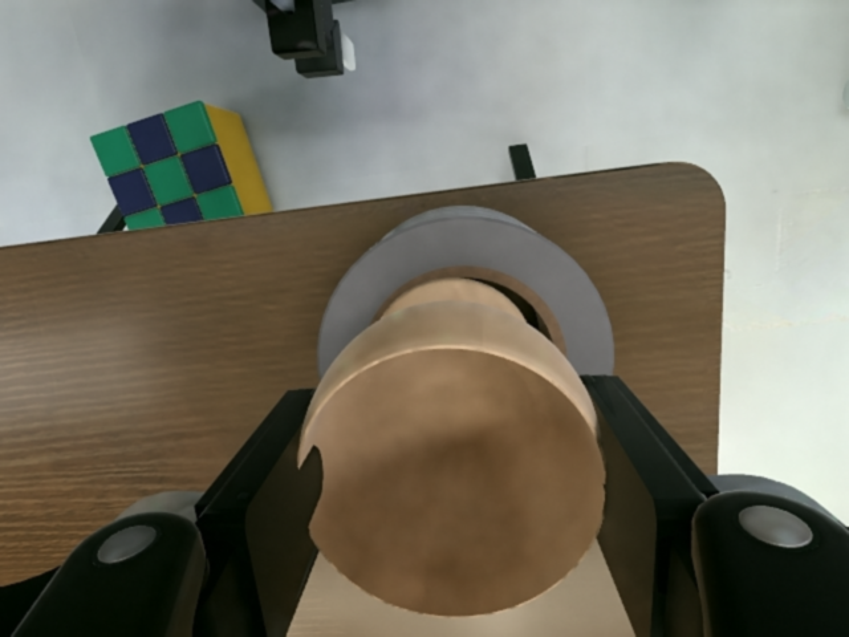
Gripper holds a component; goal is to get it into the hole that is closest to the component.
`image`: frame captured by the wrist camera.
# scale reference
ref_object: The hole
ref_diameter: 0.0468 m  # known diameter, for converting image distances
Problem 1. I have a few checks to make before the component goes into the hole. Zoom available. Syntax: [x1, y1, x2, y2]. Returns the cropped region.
[230, 140, 680, 590]
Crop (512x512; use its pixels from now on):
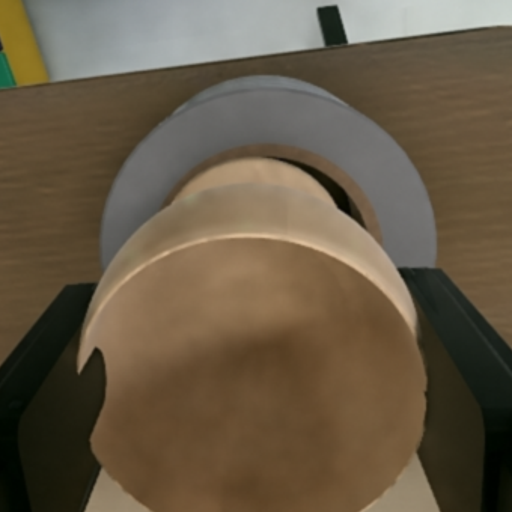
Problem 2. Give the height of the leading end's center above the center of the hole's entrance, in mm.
1 mm
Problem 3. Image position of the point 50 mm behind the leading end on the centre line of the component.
(249, 368)
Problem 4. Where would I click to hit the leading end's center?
(252, 246)
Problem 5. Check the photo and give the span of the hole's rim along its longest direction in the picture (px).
207 px
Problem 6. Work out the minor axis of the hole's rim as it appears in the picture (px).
193 px
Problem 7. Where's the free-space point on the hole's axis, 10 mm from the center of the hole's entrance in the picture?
(266, 275)
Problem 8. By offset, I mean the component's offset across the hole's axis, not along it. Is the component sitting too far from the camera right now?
No
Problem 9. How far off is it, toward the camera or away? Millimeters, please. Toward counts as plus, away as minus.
+3 mm
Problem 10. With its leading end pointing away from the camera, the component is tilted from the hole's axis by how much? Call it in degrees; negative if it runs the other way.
0
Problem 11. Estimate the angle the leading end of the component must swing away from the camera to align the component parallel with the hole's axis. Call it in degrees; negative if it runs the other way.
0
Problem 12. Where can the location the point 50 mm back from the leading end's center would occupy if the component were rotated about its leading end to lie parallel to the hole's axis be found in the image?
(252, 368)
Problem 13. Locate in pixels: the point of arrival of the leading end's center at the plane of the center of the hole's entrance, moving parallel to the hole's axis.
(252, 244)
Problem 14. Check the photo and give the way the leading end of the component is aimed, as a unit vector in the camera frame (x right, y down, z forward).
[0.06, -0.27, 0.96]
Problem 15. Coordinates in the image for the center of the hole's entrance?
(265, 258)
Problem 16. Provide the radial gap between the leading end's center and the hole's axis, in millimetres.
4 mm
